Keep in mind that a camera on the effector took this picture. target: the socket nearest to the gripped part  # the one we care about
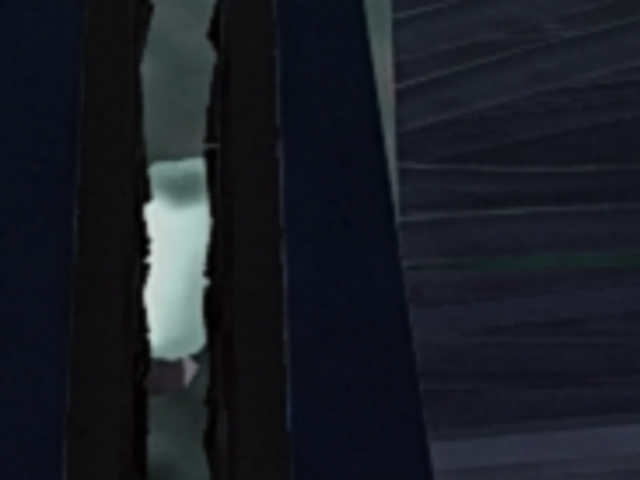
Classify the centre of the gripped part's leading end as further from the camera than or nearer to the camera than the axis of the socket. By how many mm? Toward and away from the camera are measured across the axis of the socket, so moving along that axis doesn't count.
0.2 mm nearer
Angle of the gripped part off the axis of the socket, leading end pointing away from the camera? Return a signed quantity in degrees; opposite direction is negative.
0
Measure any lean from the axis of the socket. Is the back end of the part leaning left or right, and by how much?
Right, 4°
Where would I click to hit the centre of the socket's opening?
[150, 374]
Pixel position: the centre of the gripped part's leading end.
[170, 359]
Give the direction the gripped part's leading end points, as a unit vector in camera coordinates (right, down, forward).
[-0.04, 0.73, 0.68]
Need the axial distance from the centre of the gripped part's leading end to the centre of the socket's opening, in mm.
1.4
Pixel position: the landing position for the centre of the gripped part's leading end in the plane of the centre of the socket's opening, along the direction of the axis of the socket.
[171, 375]
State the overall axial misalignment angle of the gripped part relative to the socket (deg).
4
